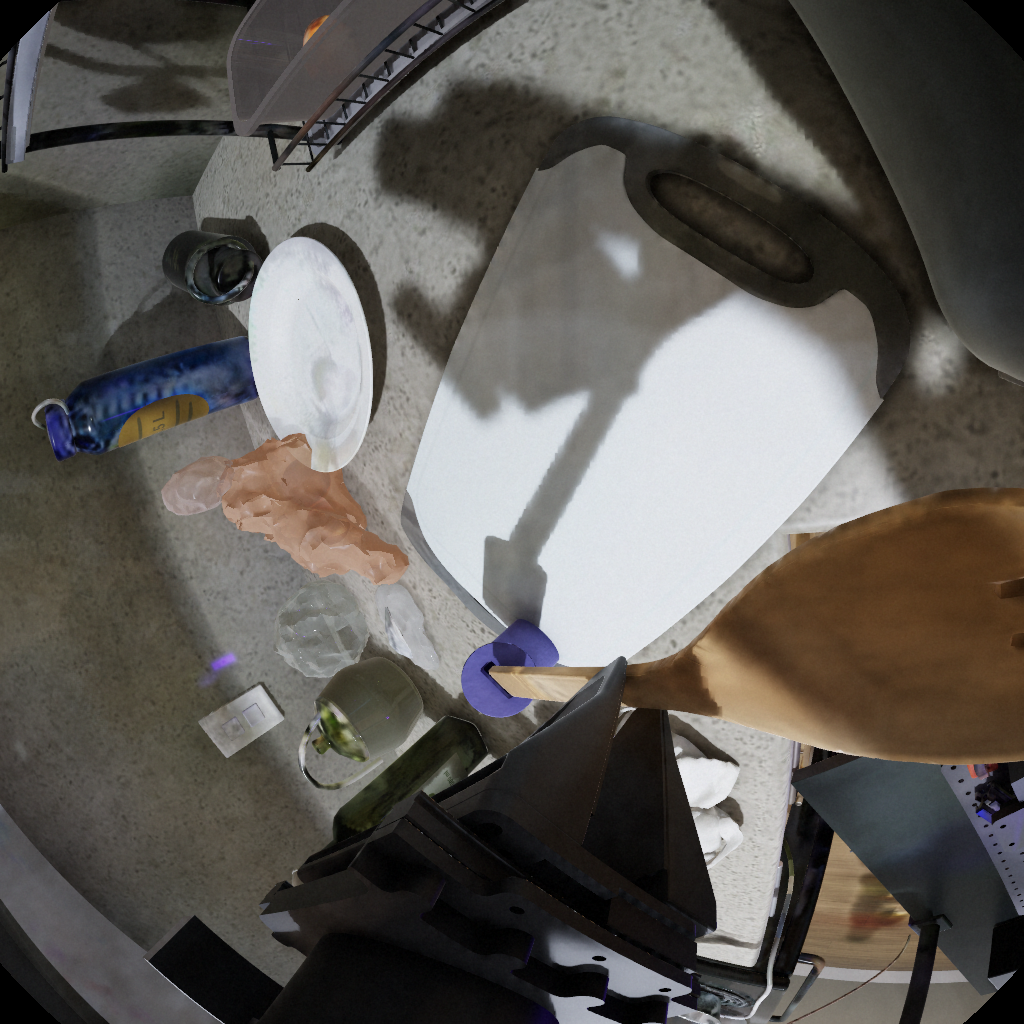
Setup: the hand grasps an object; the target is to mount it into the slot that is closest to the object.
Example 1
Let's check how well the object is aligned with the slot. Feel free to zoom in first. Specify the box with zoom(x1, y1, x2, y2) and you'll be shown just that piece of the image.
zoom(430, 630, 540, 740)
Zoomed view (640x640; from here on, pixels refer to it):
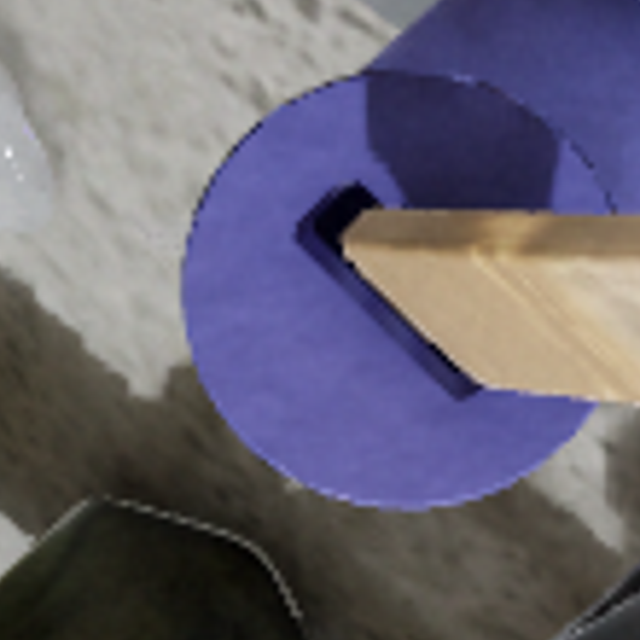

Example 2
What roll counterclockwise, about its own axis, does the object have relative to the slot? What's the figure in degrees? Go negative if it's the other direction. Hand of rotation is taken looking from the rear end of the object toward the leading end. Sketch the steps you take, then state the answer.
Across its leading end, its midline runs from (403, 316) to (439, 277)
Matched to the slot, that would run from (403, 315) to (440, 278)
So it's rolled about 1° counterclockwise
=> 1

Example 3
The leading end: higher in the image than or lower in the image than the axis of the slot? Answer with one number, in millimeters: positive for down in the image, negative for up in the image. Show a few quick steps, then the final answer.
Leading end at (421, 297), slot at (405, 289)
Gap along the axis ≈ 4.5 mm
Pushed straight in, it lands at (422, 295)
Its miss has a component of 5.5 px down in the image
Scale that way ≈ 8.8 px/mm
Offset = 5.5 / 8.8 = 0.6 mm
=> 0.6

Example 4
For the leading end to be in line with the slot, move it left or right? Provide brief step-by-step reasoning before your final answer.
Leading end at (421, 297), slot at (405, 289)
Gap along the axis ≈ 4.5 mm
Pushed straight in, it lands at (422, 295)
Its miss has a component of 17.0 px right
Scale that way ≈ 9.0 px/mm
Offset = 17.0 / 9.0 = 1.9 mm
=> left

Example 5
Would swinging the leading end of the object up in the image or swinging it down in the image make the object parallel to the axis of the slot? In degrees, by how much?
up, 1°

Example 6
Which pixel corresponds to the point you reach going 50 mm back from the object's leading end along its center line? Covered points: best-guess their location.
(563, 309)

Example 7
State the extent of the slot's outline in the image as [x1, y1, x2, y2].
[285, 171, 525, 407]

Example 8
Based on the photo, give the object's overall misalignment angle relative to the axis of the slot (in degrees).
16°
